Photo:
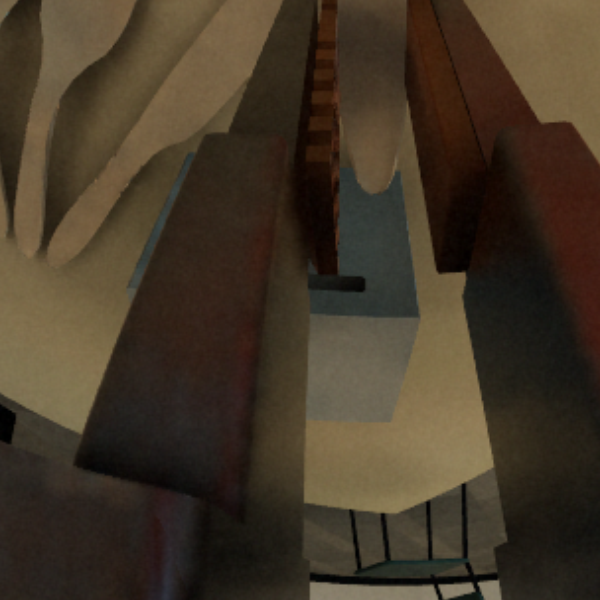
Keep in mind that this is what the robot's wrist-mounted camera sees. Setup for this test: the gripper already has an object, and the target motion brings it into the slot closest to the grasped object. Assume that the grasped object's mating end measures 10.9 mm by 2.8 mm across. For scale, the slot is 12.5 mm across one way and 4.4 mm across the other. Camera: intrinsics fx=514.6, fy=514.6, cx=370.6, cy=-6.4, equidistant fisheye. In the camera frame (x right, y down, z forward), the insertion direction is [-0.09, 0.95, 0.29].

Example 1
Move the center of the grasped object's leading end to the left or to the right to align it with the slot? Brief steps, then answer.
Leading end at [375, 190], slot at [334, 282]
Gap along the axis ≈ 23.2 mm
Pushed straight in, it lands at [364, 274]
Its miss has a component of 28.8 px to the right
Scale that way ≈ 4.98 px/mm
Offset = 28.8 / 4.98 = 5.8 mm
Answer: left
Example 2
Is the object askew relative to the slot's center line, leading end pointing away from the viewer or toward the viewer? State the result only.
away
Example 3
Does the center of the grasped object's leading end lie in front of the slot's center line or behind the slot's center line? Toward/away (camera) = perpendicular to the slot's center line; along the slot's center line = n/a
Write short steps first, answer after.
Leading end at [375, 190], slot at [334, 282]
Gap along the axis ≈ 23.2 mm
Pushed straight in, it lands at [364, 274]
Its miss has a component of 10.9 px away from the viewer
Scale that way ≈ 3.56 px/mm
Offset = 10.9 / 3.56 = 3.1 mm
Answer: behind
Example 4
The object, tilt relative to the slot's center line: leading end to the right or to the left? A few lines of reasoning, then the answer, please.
Leading end at [375, 190]
30 mm back along its center line: [371, 44]
If it were straight, that would be at [393, 35]
The difference has a component of 22.1 px to the left
At about 6.69 px/mm, that's 22.1 / 6.69 = 3.3 mm
Its rear end leans asin(3.3 / 30) = 6° that way, so its leading end points to the right
Answer: right
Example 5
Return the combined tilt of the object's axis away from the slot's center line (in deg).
9 deg
